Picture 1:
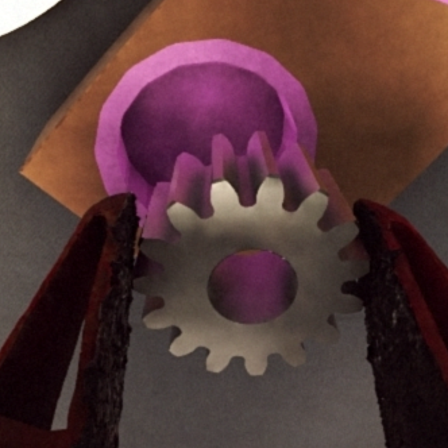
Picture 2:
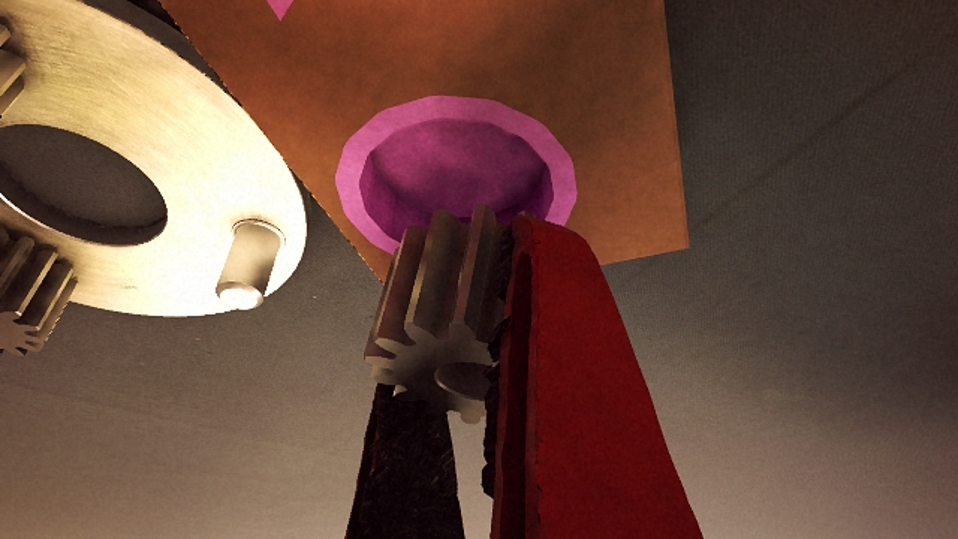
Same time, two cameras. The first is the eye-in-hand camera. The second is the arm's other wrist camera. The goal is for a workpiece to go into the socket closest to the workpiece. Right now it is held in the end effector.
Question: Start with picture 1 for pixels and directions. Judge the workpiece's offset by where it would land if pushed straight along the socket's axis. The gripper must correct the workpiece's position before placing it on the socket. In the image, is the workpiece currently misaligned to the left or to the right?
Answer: To the right
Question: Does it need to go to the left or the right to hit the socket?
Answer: left
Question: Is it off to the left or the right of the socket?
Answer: right
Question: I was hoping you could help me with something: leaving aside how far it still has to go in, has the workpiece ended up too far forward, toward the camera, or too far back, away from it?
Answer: back
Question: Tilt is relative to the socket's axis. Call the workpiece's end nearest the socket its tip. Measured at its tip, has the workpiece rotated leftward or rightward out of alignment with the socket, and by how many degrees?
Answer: Rightward, 4.0°
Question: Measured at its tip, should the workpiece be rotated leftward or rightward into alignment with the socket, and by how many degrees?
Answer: Leftward, 4.0°
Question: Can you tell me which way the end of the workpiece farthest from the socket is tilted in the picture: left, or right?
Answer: Left
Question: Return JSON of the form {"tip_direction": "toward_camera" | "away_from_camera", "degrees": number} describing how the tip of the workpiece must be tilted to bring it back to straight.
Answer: {"tip_direction": "toward_camera", "degrees": 6.7}
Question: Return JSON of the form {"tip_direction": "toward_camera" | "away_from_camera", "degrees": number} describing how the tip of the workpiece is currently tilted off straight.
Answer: {"tip_direction": "away_from_camera", "degrees": 6.7}
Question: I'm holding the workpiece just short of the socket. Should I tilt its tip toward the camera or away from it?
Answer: Toward the camera.
